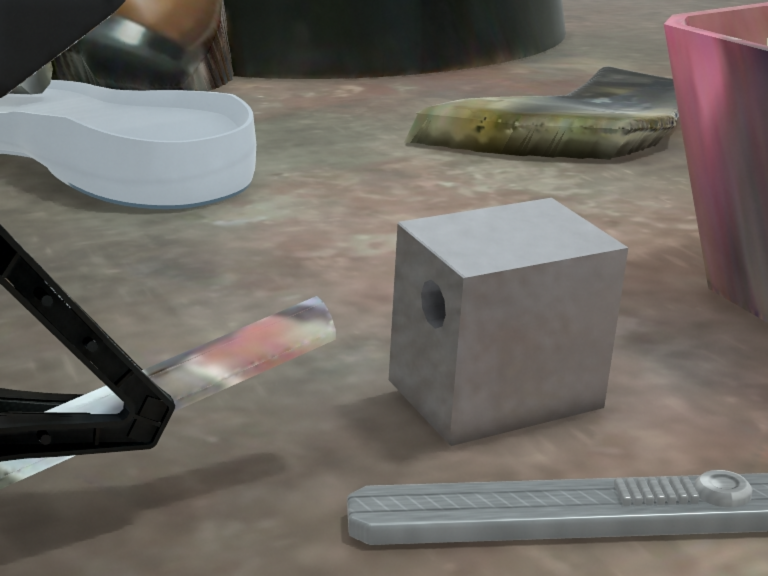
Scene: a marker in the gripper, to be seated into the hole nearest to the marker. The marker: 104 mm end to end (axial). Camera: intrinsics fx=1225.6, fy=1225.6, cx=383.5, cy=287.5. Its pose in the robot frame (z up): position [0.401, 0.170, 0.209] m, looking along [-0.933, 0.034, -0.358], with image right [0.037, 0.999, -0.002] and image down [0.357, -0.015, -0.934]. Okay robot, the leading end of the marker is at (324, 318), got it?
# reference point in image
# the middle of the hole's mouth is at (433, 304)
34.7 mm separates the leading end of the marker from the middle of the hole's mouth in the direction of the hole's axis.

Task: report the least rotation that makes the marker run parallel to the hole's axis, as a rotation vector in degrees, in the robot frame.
[-12, -5, -2]
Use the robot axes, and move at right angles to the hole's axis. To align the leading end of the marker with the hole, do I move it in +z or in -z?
-z
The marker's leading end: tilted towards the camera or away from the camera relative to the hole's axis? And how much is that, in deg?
Towards, 4 deg
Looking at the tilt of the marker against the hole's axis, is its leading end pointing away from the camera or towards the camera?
Towards
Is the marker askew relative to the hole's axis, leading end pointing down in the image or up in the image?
Up
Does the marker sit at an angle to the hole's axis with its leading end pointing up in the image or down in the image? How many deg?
Up, 12 deg
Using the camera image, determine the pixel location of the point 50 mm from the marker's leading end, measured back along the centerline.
(160, 389)
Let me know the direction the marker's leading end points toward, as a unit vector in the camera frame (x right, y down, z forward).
[0.86, -0.37, 0.35]
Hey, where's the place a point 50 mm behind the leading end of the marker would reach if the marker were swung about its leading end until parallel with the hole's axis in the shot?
(151, 351)
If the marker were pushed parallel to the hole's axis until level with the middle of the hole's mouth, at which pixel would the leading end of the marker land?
(431, 298)
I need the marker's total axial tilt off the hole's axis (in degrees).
13 deg
